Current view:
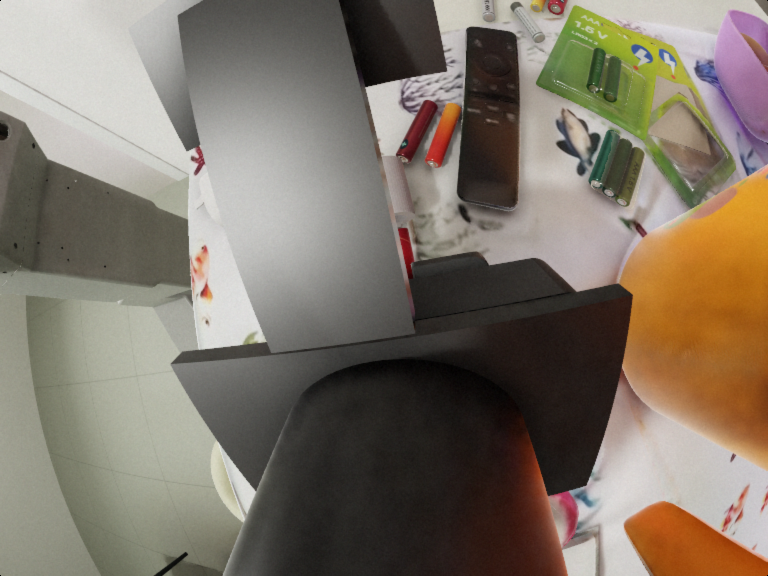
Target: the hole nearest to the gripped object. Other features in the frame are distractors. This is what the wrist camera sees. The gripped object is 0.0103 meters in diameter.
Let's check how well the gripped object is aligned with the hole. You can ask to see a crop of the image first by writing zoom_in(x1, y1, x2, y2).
zoom_in(350, 170, 450, 270)
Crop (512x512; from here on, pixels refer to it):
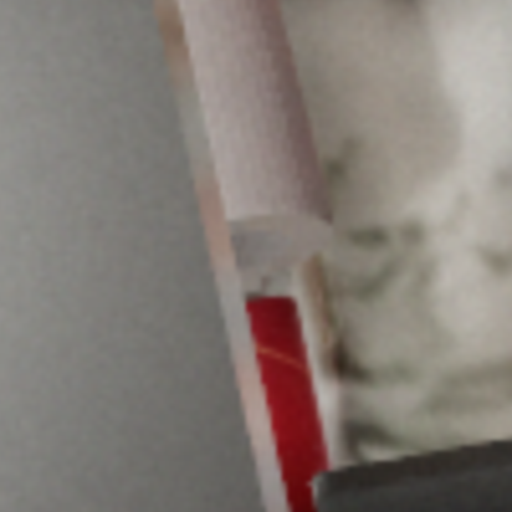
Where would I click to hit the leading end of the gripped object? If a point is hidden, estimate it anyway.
(243, 294)
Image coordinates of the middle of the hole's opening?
(234, 253)
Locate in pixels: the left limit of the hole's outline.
(176, 266)
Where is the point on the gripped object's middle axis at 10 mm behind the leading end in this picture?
(264, 394)
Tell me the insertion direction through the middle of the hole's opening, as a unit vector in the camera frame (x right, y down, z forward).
[-0.20, -0.97, 0.12]
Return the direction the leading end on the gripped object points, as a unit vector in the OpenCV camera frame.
[-0.20, -0.98, -0.05]
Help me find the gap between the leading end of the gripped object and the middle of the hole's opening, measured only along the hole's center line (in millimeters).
4.6 mm
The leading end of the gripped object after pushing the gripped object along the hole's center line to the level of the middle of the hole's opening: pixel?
(233, 251)
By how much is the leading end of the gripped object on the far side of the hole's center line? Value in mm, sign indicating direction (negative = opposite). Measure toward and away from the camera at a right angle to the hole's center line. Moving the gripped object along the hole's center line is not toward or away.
-0.4
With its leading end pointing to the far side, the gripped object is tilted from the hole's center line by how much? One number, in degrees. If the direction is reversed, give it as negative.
-9
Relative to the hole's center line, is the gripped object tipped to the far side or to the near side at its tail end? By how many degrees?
far side, 9°
